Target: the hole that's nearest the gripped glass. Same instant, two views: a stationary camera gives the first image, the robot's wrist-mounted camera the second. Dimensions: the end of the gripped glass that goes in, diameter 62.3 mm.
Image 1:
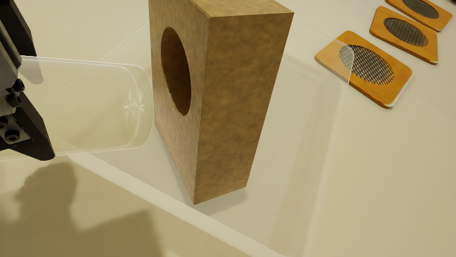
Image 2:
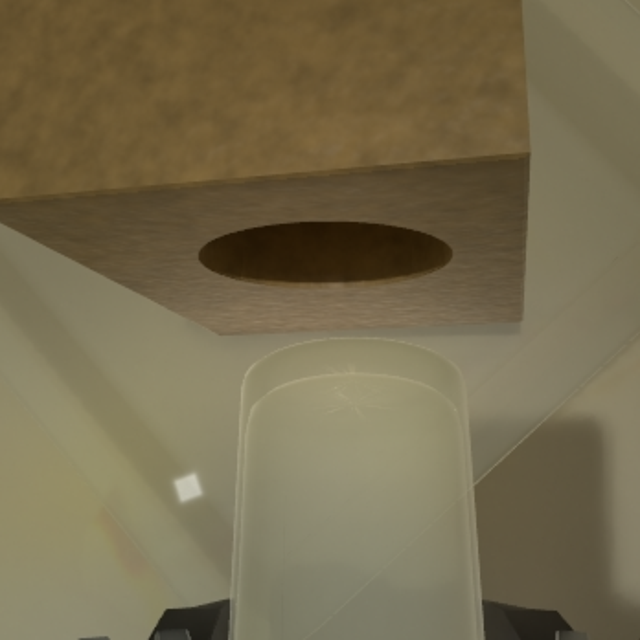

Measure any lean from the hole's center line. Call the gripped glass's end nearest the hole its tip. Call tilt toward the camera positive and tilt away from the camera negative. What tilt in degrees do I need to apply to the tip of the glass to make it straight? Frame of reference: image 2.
+14°
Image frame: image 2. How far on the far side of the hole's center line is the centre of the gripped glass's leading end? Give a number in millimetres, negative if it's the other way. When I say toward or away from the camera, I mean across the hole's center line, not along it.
23
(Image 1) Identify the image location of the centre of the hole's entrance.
(174, 73)
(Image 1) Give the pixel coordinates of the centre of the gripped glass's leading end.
(139, 107)
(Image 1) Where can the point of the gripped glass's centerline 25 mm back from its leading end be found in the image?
(105, 107)
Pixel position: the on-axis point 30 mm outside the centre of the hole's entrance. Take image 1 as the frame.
(134, 78)
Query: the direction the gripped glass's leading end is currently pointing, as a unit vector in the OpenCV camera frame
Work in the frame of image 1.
[0.80, -0.05, 0.60]
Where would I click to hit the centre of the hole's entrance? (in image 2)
(325, 259)
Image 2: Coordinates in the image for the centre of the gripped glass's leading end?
(353, 377)
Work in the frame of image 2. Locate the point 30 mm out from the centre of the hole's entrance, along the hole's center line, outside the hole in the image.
(326, 372)
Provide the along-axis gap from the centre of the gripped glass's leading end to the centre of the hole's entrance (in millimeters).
28
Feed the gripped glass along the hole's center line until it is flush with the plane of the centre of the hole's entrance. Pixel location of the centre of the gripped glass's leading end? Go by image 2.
(351, 280)
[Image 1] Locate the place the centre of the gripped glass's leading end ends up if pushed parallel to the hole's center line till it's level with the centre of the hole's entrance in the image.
(175, 100)
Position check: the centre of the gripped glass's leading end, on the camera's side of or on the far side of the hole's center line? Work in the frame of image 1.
far side
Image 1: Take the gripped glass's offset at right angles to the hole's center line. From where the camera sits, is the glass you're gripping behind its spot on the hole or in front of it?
Behind
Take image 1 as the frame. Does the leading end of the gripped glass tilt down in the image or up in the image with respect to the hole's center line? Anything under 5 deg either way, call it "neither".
down
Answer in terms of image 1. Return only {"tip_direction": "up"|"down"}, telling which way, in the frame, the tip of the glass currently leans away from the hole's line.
{"tip_direction": "down"}
